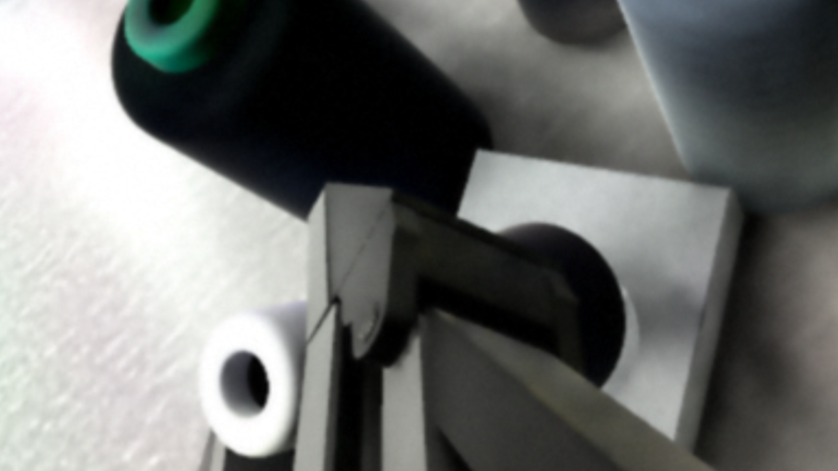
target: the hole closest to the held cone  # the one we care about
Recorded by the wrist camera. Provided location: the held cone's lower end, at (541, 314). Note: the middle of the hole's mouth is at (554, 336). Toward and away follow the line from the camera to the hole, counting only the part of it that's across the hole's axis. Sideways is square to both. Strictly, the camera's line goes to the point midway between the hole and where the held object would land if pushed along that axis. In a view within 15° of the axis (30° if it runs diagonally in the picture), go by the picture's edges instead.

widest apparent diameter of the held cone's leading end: 186 px
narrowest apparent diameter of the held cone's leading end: 162 px
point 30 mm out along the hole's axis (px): (512, 314)
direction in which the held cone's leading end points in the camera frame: [0.52, 0.05, 0.86]
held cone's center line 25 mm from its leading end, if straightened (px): (501, 291)
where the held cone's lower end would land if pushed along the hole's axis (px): (572, 332)

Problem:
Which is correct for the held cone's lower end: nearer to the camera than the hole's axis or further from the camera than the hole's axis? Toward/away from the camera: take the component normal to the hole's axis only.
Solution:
nearer

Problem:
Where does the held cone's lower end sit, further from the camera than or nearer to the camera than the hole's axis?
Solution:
nearer

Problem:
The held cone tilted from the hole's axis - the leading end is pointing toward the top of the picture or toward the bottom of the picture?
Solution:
up

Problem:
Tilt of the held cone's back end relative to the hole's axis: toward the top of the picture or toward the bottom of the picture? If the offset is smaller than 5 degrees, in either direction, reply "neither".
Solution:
down
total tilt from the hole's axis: 18 degrees
